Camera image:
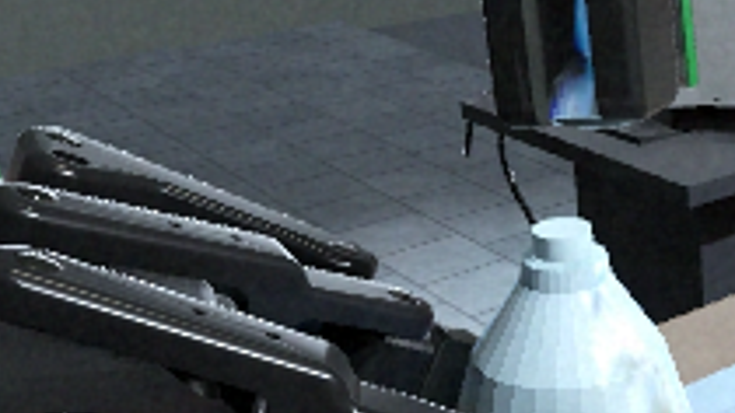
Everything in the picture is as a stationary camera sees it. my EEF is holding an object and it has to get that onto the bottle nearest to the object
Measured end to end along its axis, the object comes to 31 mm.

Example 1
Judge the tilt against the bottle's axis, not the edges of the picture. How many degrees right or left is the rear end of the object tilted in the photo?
5° right.
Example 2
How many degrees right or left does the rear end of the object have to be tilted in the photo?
5° left.
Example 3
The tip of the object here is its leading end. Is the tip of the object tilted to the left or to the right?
The tip is tilted to the left.
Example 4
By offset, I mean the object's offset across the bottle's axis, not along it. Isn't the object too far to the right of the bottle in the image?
Yes
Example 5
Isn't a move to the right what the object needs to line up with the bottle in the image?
No
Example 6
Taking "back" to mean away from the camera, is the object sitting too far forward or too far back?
too far back
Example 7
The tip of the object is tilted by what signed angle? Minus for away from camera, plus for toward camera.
+24°
